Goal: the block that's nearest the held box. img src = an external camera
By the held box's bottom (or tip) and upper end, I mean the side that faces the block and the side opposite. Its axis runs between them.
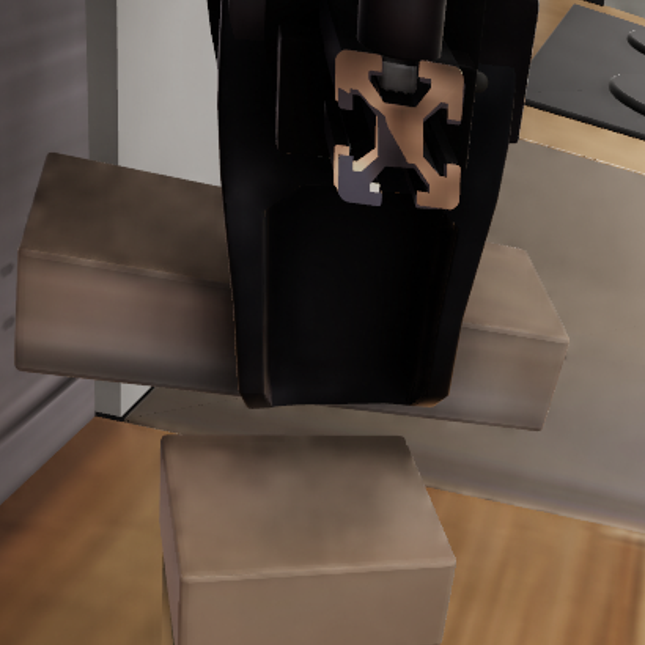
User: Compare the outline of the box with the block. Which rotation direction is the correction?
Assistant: Counterclockwise
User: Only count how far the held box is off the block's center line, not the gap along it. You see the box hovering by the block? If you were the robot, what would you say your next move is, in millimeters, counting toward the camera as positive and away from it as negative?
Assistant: +20 mm
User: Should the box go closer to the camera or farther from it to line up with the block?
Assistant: Closer
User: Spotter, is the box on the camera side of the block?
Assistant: No
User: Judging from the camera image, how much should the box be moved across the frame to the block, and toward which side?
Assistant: 2 mm toward the right
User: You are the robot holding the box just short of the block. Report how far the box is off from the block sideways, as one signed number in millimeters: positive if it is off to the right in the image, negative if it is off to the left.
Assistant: -2 mm
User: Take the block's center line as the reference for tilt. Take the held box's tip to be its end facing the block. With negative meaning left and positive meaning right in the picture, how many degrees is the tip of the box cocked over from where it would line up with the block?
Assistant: -4.0°
